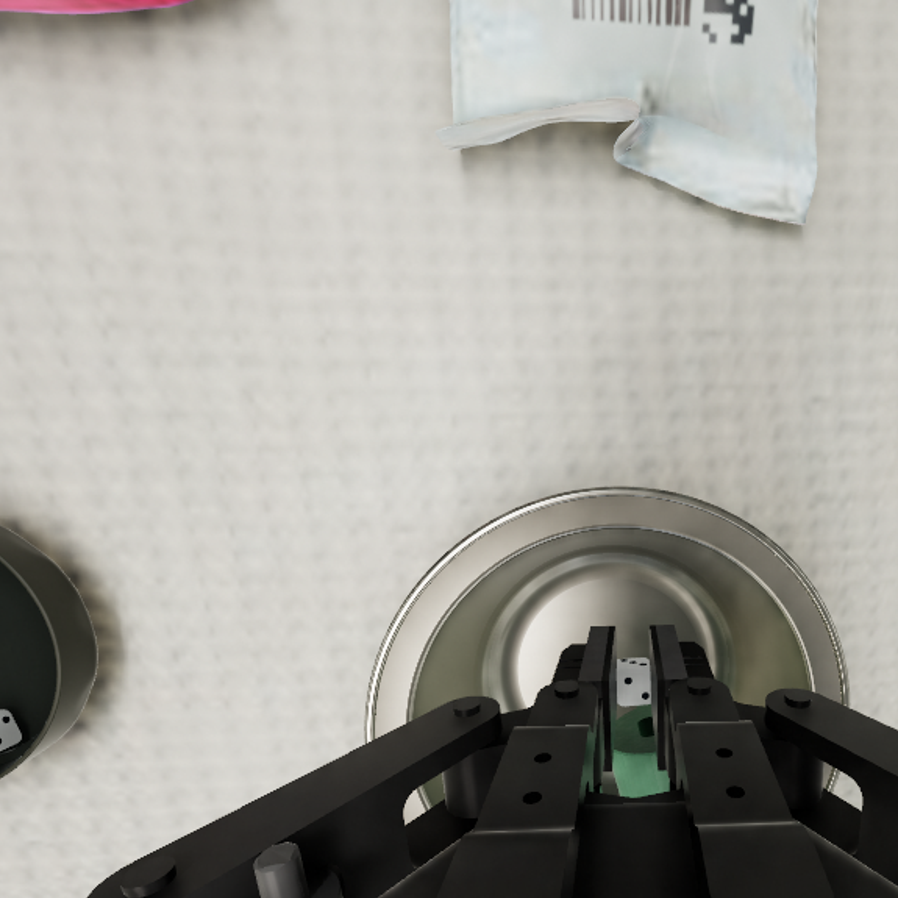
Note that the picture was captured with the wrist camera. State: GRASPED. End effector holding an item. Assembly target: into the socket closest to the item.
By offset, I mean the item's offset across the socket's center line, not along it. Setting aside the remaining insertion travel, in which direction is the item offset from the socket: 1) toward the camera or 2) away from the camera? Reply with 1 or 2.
2
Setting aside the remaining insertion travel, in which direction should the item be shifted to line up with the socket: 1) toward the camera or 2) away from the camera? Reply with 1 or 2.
1
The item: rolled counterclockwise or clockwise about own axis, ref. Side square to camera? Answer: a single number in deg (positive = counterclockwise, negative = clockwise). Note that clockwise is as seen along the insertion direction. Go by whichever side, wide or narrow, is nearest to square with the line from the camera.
9
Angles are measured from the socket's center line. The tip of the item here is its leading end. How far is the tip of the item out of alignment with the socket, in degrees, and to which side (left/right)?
13 degrees, left
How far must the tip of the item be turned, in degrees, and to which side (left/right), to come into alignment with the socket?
13 degrees, right
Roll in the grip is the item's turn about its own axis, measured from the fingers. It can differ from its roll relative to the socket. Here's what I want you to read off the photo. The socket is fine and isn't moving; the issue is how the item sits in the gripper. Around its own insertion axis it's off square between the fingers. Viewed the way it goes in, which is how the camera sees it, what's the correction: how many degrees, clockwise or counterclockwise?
9 degrees clockwise
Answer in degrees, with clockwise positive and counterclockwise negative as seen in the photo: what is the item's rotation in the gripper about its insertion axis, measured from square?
-9°
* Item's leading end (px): [634, 700]
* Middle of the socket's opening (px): [660, 723]
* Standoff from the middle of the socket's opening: 7.9 mm
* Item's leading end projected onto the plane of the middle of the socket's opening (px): [640, 725]
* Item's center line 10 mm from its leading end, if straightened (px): [625, 667]
